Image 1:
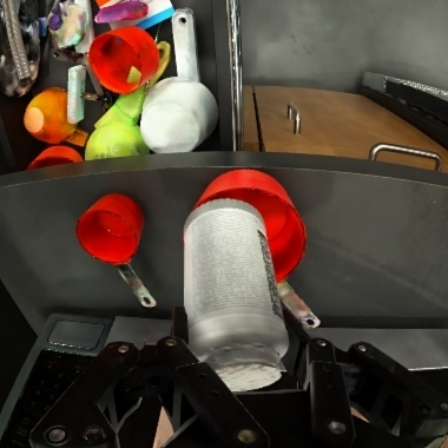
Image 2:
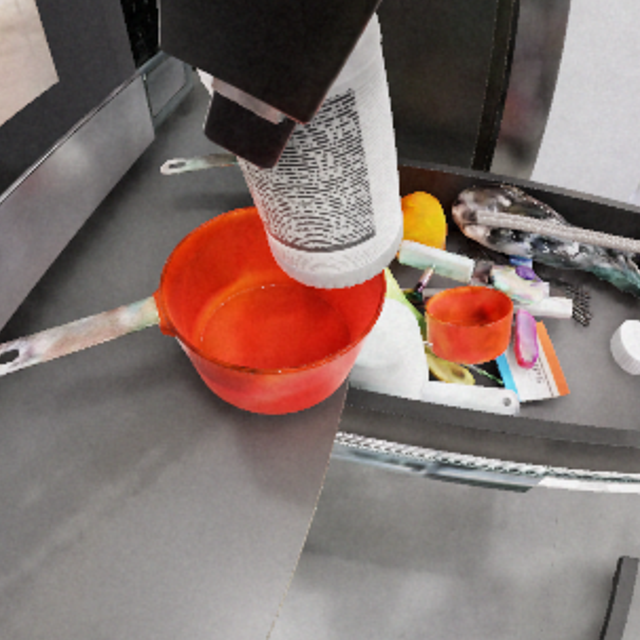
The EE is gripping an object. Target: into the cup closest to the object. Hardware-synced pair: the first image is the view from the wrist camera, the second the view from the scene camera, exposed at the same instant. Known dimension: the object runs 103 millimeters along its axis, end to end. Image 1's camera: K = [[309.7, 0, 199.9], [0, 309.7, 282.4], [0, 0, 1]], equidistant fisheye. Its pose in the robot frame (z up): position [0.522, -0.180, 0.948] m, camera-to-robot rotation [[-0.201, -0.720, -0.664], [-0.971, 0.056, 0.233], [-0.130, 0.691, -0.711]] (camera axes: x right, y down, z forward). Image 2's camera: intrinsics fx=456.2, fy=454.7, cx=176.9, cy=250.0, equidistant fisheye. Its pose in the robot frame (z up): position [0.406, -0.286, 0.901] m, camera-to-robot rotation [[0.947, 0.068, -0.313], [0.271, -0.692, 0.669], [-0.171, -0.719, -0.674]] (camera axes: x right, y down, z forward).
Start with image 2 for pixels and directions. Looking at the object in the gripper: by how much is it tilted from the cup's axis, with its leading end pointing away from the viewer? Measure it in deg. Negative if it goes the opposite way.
+6.1
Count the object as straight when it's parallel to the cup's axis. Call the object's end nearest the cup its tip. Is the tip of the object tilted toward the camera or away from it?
away
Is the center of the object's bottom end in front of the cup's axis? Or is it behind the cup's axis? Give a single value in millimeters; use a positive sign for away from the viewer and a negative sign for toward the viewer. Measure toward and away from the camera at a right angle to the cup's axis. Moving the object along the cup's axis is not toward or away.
+8.8
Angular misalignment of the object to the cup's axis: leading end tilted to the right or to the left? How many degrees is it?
11.9° right
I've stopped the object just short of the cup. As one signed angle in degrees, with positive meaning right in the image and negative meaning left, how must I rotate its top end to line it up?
11.9°
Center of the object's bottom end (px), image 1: (224, 227)
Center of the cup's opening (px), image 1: (244, 244)
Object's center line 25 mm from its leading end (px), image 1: (227, 255)
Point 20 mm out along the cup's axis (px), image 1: (243, 262)
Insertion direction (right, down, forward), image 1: [0.13, -0.69, 0.71]
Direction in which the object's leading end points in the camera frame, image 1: [-0.03, -0.81, 0.59]
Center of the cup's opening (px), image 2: (271, 275)
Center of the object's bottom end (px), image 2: (337, 238)
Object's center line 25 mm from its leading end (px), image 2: (327, 192)
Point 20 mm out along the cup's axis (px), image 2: (269, 239)
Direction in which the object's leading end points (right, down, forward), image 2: [0.39, 0.63, 0.67]
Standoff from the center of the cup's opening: 13.4 mm
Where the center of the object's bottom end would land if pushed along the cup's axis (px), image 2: (335, 262)
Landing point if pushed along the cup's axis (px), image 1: (225, 216)
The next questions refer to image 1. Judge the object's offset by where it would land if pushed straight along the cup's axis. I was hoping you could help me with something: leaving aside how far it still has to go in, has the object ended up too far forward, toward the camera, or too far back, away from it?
forward
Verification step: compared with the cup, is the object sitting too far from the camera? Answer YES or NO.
NO
